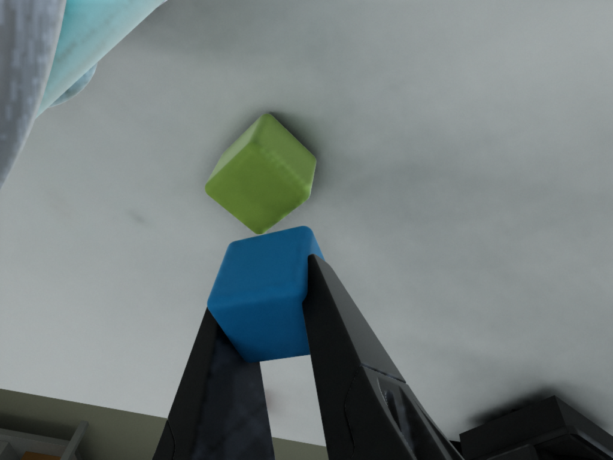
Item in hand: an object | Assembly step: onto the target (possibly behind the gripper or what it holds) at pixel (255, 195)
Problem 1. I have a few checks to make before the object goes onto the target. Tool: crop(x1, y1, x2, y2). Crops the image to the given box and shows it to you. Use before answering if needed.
crop(130, 100, 430, 400)
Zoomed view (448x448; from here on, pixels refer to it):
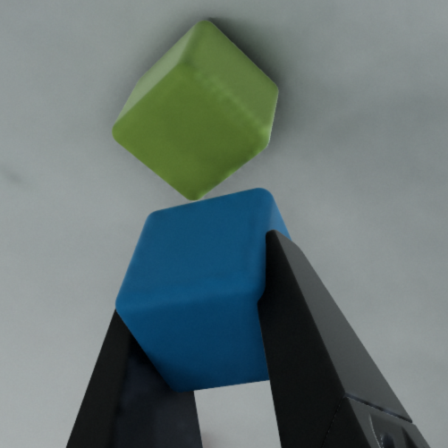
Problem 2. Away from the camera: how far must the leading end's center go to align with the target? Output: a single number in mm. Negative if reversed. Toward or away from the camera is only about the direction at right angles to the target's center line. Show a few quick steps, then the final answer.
Leading end at [229, 242], target at [187, 142]
Gap along the axis ≈ 18.3 mm
Pushed straight on, it lands at [242, 188]
Its miss has a component of 28.3 px further from the camera
Scale that way ≈ 3.64 px/mm
Offset = 28.3 / 3.64 = 7.8 mm
=> -7.8
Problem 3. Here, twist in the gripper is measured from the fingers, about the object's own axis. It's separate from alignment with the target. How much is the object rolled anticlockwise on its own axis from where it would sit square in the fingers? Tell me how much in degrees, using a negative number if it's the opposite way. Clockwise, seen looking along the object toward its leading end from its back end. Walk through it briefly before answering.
Across its leading end, its midline runs from [172, 254] to [290, 230]
Square in the fingers, that would run from [178, 262] to [284, 220]
So it's rolled about 12° clockwise
=> -12
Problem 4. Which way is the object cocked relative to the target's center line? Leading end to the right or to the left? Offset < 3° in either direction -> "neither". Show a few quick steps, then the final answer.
Leading end at [229, 242]
20 mm back along its center line: [214, 317]
If it were straight, that would be at [212, 317]
The difference has a component of 1.5 px to the right
At about 5.6 px/mm, that's 1.5 / 5.6 = 0.3 mm
Its back end leans asin(0.3 / 20) = 1° that way, so its leading end points to the left
=> neither
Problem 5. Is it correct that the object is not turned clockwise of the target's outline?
No
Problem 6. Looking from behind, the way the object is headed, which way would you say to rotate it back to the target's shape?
Counterclockwise.
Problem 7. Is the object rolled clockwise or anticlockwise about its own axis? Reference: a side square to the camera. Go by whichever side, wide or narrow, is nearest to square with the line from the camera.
Anticlockwise
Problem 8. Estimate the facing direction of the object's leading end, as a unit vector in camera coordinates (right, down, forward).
[0.10, -0.61, 0.79]
